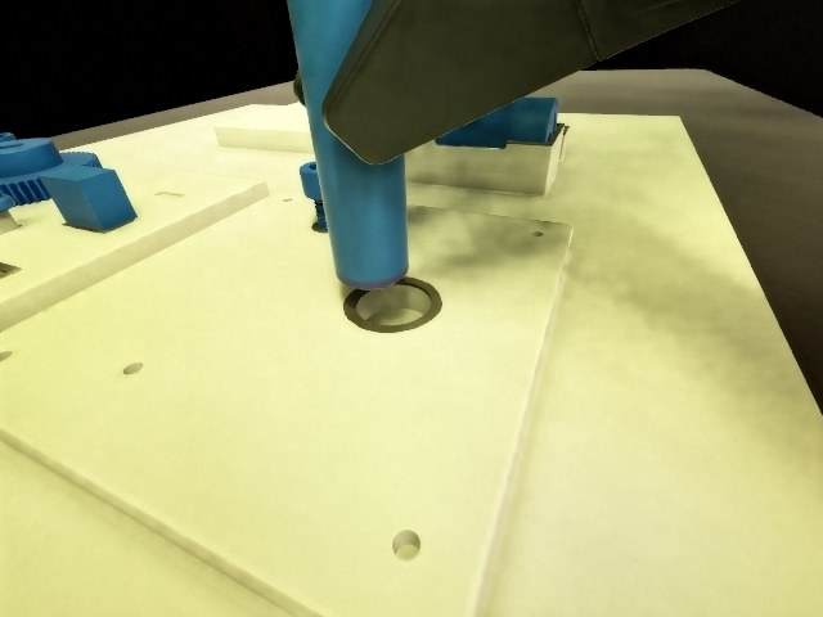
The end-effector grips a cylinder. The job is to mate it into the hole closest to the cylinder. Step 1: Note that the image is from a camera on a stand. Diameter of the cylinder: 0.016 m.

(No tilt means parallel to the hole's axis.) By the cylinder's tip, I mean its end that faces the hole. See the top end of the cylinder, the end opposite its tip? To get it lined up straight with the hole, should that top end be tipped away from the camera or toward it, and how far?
Away from the camera, 3 degrees.
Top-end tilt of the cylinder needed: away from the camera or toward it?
The top end needs tilting 3° away from the camera.
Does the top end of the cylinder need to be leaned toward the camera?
No
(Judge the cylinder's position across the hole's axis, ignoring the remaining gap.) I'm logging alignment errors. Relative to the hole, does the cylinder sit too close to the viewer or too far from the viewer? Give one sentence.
It sits too far from the viewer.
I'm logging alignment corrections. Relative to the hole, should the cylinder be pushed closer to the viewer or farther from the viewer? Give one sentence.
It should be pushed closer to the viewer.
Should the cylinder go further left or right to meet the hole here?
right
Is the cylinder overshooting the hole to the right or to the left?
left
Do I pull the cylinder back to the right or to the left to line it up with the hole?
right
